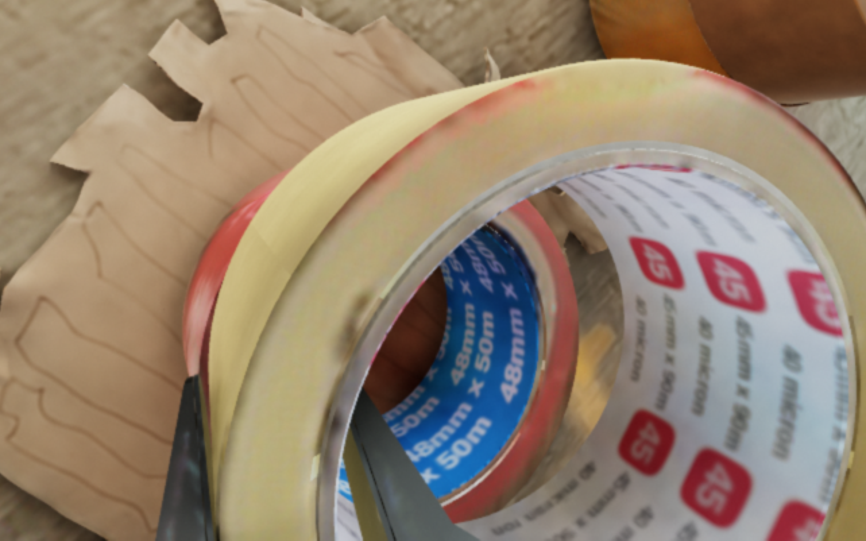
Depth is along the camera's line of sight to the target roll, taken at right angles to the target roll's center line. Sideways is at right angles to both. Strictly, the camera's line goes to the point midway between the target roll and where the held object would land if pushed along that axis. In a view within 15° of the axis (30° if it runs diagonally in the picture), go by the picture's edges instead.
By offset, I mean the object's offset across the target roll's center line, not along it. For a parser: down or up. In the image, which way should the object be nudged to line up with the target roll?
down
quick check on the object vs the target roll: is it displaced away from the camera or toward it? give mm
toward the camera, 6.0 mm
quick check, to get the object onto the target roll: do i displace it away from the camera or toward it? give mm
away from the camera, 6.0 mm
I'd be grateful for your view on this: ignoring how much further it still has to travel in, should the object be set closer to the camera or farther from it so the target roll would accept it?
farther
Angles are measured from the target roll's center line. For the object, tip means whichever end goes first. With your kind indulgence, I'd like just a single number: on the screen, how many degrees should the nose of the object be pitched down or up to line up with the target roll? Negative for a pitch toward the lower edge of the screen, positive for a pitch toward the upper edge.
-5°
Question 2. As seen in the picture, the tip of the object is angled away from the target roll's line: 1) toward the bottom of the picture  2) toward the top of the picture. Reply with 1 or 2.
2
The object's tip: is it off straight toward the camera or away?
Away, by 3°.
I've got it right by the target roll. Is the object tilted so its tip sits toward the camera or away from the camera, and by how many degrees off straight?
Tip away from the camera, 3°
